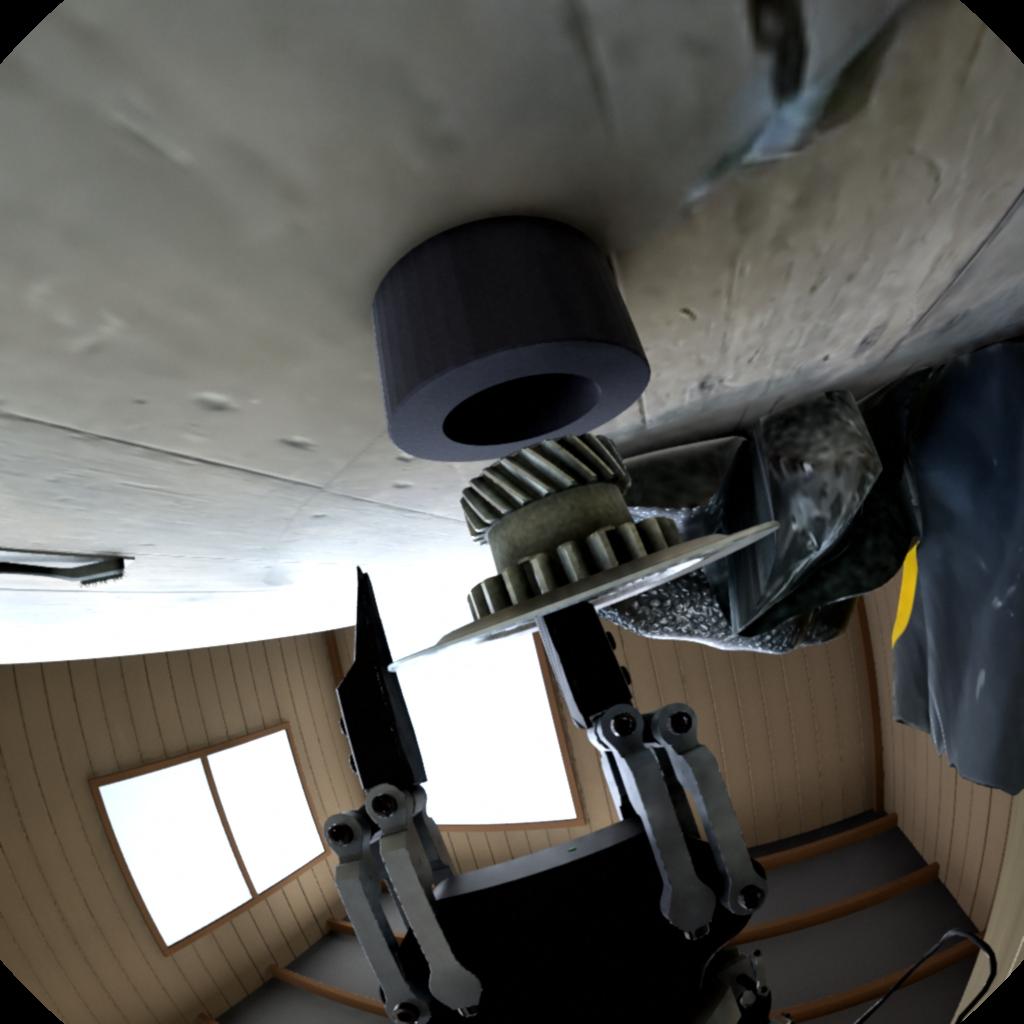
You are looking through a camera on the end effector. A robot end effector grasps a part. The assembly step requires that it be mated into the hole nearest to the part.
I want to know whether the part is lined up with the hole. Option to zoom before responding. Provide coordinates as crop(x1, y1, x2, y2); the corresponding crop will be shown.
crop(350, 300, 730, 680)
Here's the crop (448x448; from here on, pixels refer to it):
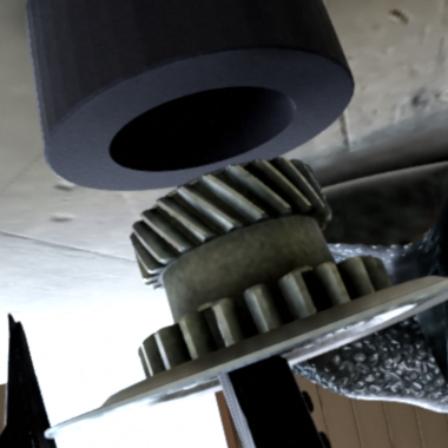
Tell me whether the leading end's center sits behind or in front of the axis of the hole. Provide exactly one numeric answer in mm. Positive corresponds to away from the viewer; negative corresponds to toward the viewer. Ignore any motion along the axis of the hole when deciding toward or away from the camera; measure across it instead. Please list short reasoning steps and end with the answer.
Leading end at [220, 201], hole at [203, 134]
Gap along the axis ≈ 18.2 mm
Pushed straight in, it lands at [203, 134]
Its miss has a component of 0.3 px away from the viewer
Scale that way ≈ 1.46 px/mm
Offset = 0.3 / 1.46 = 0.2 mm
Answer: 0.2
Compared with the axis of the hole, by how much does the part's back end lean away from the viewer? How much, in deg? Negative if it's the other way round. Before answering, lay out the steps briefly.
If it were straight, the part would be seen about 75° from end-on
It's seen about 71° from end-on
Its back end leans 75 - 71 = 4° toward the viewer, so its leading end points away from the viewer
Answer: -4
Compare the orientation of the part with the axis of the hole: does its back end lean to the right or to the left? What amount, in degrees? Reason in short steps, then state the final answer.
Leading end at [220, 201]
30 mm back along its center line: [263, 316]
If it were straight, that would be at [250, 321]
The difference has a component of 13.7 px to the right
At about 4.28 px/mm, that's 13.7 / 4.28 = 3.2 mm
Its back end leans asin(3.2 / 30) = 6° that way, so its leading end points to the left
Answer: Right, 6°
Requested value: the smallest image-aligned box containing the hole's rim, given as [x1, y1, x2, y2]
[109, 86, 295, 171]
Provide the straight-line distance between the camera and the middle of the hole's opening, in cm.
14.1 cm
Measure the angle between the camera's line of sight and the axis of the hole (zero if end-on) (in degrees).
68°
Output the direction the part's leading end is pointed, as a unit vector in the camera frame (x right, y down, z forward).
[-0.32, -0.91, 0.27]
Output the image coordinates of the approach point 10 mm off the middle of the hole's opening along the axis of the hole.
[213, 170]
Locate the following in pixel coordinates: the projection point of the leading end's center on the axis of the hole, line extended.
[220, 201]
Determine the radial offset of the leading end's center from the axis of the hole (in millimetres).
0.2 mm
